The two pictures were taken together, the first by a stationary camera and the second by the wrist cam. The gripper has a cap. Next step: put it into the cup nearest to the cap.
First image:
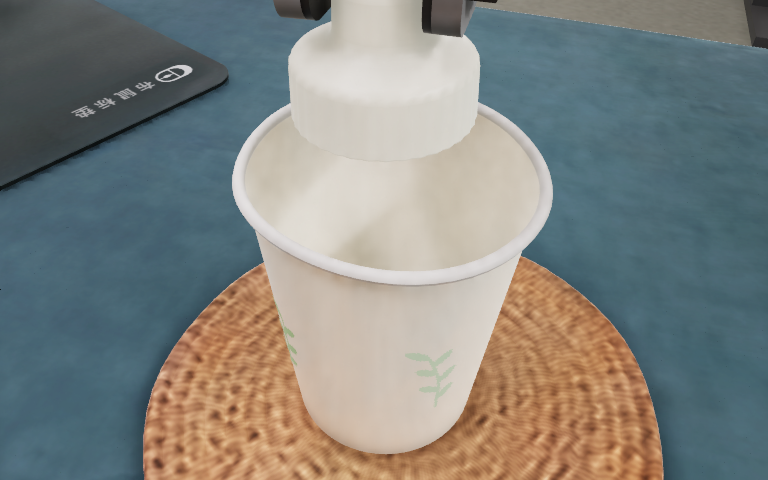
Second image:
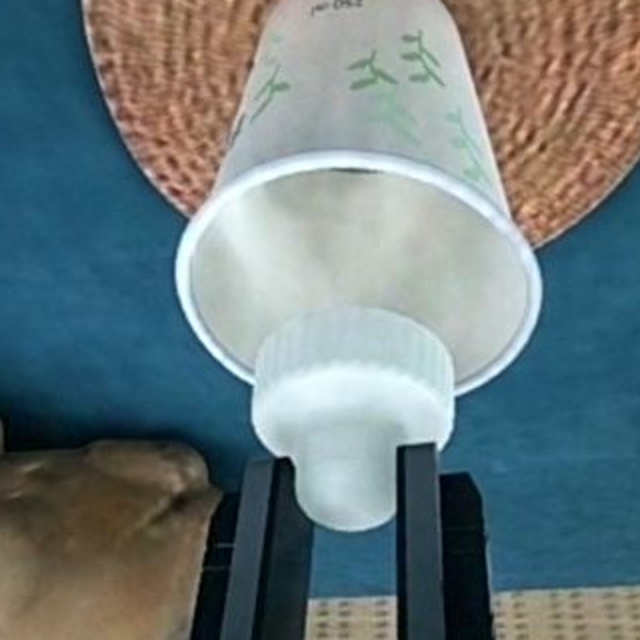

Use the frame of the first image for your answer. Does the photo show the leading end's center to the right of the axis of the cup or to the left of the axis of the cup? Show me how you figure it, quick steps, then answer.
Leading end at (384, 110), cup at (395, 161)
Gap along the axis ≈ 14.4 mm
Pushed straight in, it lands at (383, 166)
Its miss has a component of 11.3 px to the left
Scale that way ≈ 4.41 px/mm
Offset = 11.3 / 4.41 = 2.6 mm
=> Left

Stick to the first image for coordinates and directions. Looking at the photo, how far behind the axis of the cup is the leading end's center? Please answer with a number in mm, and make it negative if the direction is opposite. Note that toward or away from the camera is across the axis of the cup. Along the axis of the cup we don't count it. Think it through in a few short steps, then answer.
The first image: leading end at (384, 110), cup at (395, 161)
The second image: leading end at (354, 374), cup at (362, 309)
Let g be the gap along the axis, d the offset away from the first image's camera, and s the offset to the right in the first image
s ≈ -2.6 mm
In the first image it looks 10.6 mm out along the axis: 0.81 g + 0.58 d + 0.01 s = 10.6
In the second image it looks 12.5 mm out along the axis: 0.73 g - 0.61 d - 0.3 s = 12.5
Solving: g = 14.5 mm, d = -1.9 mm
=> -1.9

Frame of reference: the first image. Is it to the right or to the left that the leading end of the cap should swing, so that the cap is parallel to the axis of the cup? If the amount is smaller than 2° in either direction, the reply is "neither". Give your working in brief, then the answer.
Leading end at (384, 110)
20 mm back along its center line: (383, 17)
If it were straight, that would be at (385, 18)
The difference has a component of 1.4 px to the left
At about 5.27 px/mm, that's 1.4 / 5.27 = 0.3 mm
Its back end leans asin(0.3 / 20) = 1° that way, so its leading end points to the right
=> neither

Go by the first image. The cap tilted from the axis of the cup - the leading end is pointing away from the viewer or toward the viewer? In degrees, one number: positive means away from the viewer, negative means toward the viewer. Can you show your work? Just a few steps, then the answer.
If it were straight, the cap would be seen about 59° from end-on
It's seen about 60° from end-on
Its back end leans 60 - 59 = 1° away from the viewer, so its leading end points toward the viewer
=> -1

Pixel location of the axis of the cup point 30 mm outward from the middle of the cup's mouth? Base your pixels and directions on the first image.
(398, 36)

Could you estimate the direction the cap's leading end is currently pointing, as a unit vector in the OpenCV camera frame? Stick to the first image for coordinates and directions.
[0.00, 0.75, 0.66]

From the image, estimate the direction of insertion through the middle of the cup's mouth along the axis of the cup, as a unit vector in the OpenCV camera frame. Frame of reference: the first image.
[-0.01, 0.74, 0.68]

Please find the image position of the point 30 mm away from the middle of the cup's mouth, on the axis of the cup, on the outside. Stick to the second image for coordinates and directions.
(361, 432)

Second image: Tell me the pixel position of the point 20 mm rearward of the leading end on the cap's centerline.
(351, 459)

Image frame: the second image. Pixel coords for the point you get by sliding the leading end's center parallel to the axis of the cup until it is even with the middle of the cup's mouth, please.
(355, 318)
